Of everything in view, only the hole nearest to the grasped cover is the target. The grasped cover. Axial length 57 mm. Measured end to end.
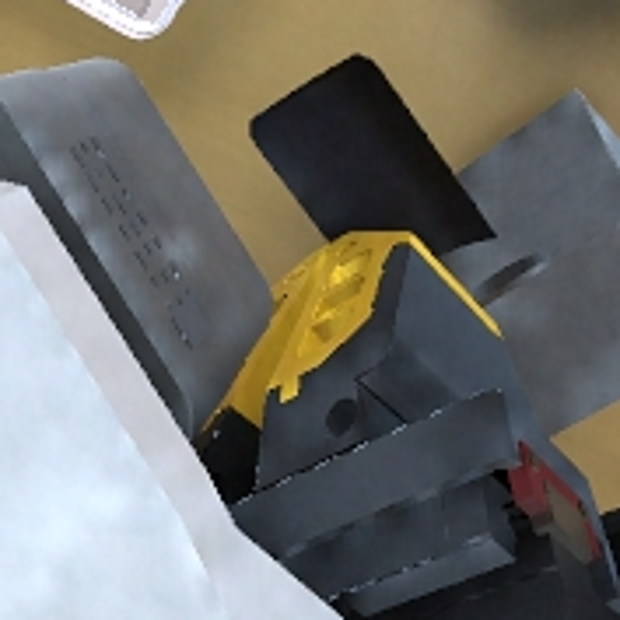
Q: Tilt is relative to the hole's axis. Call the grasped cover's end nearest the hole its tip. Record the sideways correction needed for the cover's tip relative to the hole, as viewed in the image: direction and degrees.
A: Right, 6°
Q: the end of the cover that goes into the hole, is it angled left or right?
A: left
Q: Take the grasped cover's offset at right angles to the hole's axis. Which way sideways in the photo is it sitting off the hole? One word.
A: left
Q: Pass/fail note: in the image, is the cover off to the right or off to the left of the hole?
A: Off to the left
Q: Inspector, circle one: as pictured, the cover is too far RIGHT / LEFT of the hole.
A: Left
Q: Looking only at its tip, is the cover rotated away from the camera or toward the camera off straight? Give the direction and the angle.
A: Away from the camera, 2°
